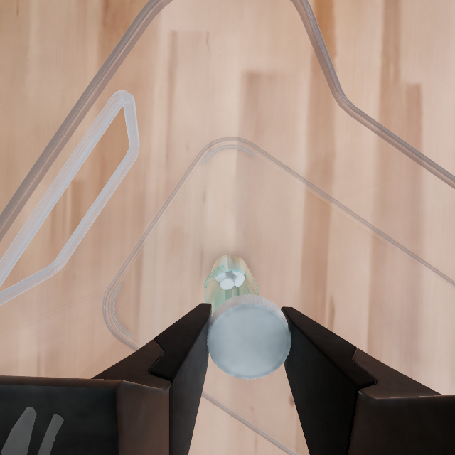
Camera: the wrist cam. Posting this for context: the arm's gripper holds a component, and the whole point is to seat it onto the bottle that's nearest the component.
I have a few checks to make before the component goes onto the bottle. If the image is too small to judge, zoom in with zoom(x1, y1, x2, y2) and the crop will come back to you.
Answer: zoom(180, 220, 380, 420)
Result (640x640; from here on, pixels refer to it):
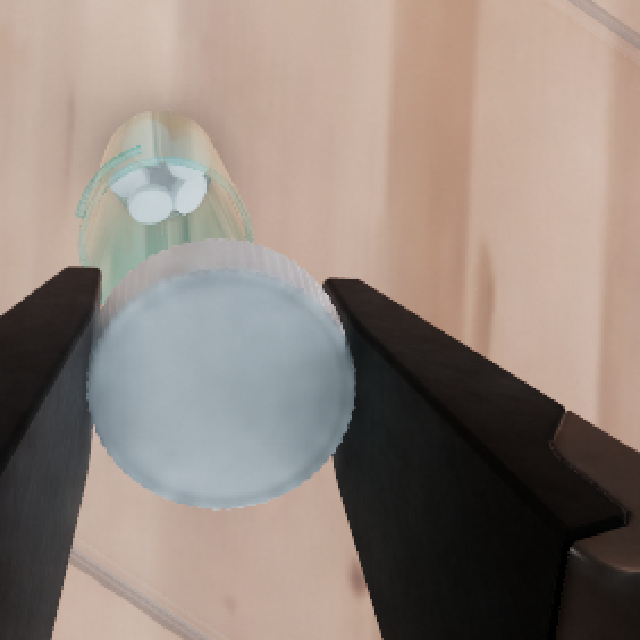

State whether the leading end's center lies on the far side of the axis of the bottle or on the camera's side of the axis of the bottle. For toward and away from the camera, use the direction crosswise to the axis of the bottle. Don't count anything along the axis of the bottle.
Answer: far side

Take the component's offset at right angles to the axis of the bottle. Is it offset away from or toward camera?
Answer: Away

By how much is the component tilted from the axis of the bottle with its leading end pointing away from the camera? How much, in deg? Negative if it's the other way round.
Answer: -10

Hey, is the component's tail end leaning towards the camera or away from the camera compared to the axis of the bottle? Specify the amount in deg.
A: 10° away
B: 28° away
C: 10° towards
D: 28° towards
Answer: A

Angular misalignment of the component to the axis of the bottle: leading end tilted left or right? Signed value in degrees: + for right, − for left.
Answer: 2

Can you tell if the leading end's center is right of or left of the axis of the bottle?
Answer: right
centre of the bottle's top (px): x=166, y=245
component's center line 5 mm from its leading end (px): x=220, y=383
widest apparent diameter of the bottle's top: 178 px
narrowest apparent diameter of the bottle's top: 173 px
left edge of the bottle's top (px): x=78, y=257
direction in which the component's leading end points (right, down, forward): [0.01, -0.20, 0.98]
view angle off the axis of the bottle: 14°
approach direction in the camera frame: [0.00, -0.01, 1.00]

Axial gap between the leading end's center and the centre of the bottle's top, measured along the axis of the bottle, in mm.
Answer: Unclear when looking along the axis: about 16 to 29 mm. A look from the side would settle it.
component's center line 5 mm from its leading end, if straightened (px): x=220, y=374
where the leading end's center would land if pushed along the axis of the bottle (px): x=203, y=287
